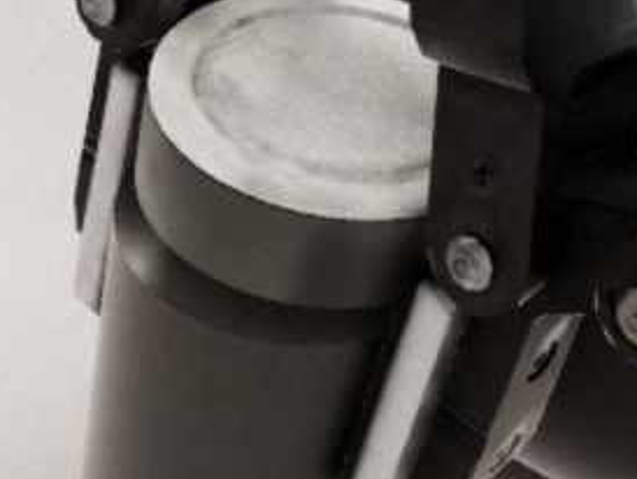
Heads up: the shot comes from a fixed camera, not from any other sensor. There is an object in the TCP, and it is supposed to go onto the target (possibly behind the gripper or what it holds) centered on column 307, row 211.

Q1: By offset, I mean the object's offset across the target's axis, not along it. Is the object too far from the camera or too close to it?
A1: Too far from the camera, by 0.9 mm.
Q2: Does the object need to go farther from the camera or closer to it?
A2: Closer to the camera, by 0.9 mm.
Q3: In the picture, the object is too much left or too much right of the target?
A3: Too much right
